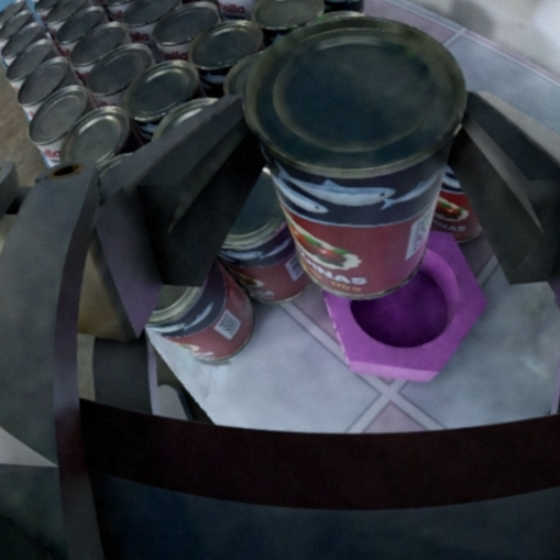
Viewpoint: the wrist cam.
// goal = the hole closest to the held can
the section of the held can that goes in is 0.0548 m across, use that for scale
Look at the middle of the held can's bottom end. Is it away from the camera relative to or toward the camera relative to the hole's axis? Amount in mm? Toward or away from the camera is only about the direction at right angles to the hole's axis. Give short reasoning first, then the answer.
Leading end at [361, 236], hole at [404, 293]
Gap along the axis ≈ 49.1 mm
Pushed straight in, it lands at [362, 277]
Its miss has a component of 11.4 px away from the camera
Scale that way ≈ 1.8 px/mm
Offset = 11.4 / 1.8 = 6.3 mm
Answer: Away, 6.3 mm
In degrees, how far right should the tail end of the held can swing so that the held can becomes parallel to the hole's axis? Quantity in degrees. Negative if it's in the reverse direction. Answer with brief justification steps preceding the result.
Leading end at [361, 236]
50 mm back along its center line: [358, 167]
If it were straight, that would be at [358, 166]
The difference has a component of 0.5 px left
At about 3.19 px/mm, that's 0.5 / 3.19 = 0.2 mm
Its tail end leans asin(0.2 / 50) = 0° that way
Answer: 0
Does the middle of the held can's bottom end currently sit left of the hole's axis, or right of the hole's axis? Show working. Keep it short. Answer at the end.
Leading end at [361, 236], hole at [404, 293]
Gap along the axis ≈ 49.1 mm
Pushed straight in, it lands at [362, 277]
Its miss has a component of 42.8 px left
Scale that way ≈ 1.93 px/mm
Offset = 42.8 / 1.93 = 22.2 mm
Answer: Left
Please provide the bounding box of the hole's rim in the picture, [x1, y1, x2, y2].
[347, 243, 458, 347]
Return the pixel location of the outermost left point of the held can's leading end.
[296, 230]
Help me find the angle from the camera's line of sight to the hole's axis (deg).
19 deg
